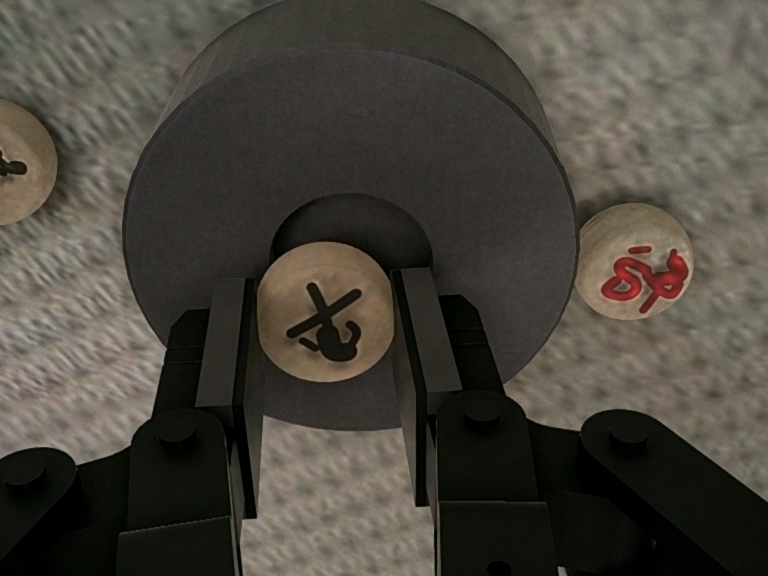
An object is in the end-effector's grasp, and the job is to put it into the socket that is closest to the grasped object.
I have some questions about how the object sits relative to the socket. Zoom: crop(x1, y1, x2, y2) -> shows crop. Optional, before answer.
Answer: crop(210, 130, 550, 470)
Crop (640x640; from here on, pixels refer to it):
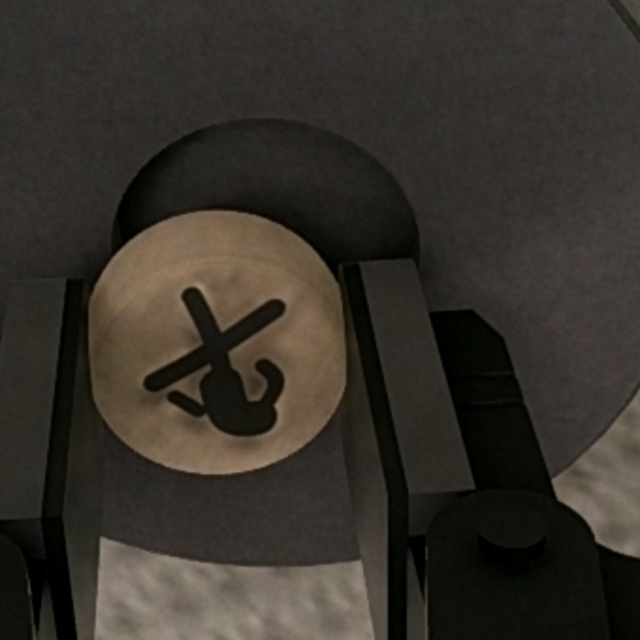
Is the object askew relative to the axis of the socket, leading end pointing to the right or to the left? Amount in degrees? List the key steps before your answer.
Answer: Leading end at (215, 313)
10 mm back along its center line: (219, 371)
If it were straight, that would be at (209, 375)
The difference has a component of 9.1 px to the right
At about 10.97 px/mm, that's 9.1 / 10.97 = 0.8 mm
Its tail end leans asin(0.8 / 10) = 5° that way, so its leading end points to the left
So: 5 degrees left
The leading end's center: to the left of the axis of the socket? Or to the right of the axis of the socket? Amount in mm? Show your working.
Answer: Leading end at (215, 313), socket at (265, 254)
Gap along the axis ≈ 4.1 mm
Pushed straight in, it lands at (218, 289)
Its miss has a component of 44.5 px to the left
Scale that way ≈ 10.28 px/mm
Offset = 44.5 / 10.28 = 4.3 mm
So: 4.3 mm left
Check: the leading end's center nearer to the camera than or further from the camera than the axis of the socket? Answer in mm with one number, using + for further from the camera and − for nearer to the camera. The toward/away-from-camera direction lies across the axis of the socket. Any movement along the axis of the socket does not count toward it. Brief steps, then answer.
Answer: Leading end at (215, 313), socket at (265, 254)
Gap along the axis ≈ 4.1 mm
Pushed straight in, it lands at (218, 289)
Its miss has a component of 38.2 px further from the camera
Scale that way ≈ 8.57 px/mm
Offset = 38.2 / 8.57 = 4.5 mm
So: 4.5
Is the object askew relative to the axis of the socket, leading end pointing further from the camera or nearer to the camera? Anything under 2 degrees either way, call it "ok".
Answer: Further
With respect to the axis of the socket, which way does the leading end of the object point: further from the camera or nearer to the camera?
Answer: Further
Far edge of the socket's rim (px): (254, 378)
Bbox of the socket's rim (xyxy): [112, 118, 420, 378]
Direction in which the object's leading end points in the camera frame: [-0.08, -0.52, 0.85]
